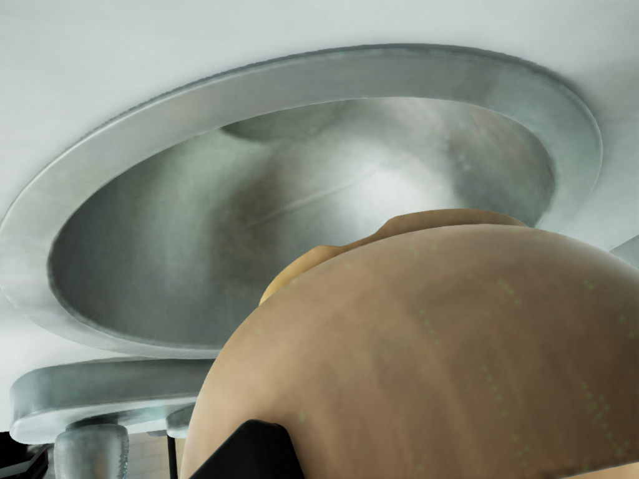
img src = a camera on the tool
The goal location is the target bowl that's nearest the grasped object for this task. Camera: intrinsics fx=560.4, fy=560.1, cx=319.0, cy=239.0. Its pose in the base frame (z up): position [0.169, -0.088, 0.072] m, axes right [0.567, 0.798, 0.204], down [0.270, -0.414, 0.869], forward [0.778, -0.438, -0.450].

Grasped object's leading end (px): [399, 294]
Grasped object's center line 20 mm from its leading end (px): [421, 366]
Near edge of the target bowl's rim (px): [253, 113]
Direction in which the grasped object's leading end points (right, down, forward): [-0.19, -0.81, 0.55]
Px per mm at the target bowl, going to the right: 3.3
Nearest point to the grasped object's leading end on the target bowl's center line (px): [328, 327]
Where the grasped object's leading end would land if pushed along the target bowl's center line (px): [379, 228]

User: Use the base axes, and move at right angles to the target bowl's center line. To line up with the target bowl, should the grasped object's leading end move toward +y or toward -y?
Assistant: -y

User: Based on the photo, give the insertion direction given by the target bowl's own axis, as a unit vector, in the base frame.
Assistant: [0.00, 0.00, -1.00]

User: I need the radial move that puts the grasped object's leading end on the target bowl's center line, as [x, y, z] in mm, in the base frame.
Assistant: [1.4, -24.0, 0.0]

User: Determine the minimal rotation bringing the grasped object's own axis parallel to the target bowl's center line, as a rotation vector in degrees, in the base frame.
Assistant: [3, 6, 0]

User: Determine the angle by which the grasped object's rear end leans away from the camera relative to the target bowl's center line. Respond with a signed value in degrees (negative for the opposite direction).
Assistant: -7

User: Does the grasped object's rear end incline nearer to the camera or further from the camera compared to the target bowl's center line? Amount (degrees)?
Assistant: Nearer, 7 degrees

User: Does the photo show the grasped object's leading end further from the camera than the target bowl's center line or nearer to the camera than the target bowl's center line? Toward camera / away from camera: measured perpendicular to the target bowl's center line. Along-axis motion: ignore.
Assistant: Nearer

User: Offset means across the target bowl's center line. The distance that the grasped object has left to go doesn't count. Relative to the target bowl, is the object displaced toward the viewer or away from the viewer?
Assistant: Toward the viewer

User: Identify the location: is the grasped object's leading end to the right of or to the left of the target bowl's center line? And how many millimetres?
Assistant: Right, 21 mm
